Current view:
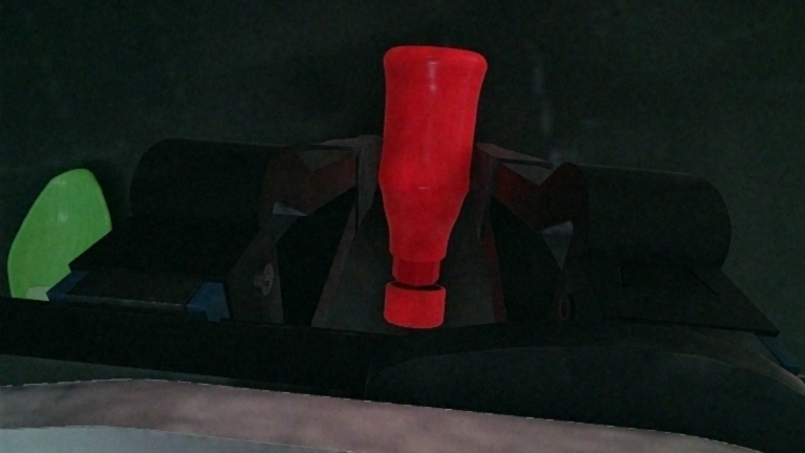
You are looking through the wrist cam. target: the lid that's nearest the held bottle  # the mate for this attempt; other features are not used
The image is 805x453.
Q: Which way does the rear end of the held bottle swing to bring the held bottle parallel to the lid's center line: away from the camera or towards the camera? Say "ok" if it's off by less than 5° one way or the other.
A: away

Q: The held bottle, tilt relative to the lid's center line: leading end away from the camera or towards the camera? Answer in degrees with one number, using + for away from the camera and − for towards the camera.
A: 15

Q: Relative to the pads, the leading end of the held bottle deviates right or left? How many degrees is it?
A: left, 1°

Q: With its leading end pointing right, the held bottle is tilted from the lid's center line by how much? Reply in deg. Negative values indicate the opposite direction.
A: -1

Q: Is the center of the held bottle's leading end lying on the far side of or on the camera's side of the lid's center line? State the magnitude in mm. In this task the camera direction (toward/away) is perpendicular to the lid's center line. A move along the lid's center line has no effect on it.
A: Can't tell exactly from this view: somewhere between 8 mm to the camera's side and 2 mm to the far side. A closer look or another angle would help.
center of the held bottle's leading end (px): (415, 276)
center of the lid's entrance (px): (416, 285)
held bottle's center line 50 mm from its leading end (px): (429, 126)
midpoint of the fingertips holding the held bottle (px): (425, 159)
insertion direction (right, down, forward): [-0.08, 1.00, 0.03]
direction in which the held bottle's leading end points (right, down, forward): [-0.08, 0.95, 0.29]
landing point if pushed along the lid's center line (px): (414, 285)
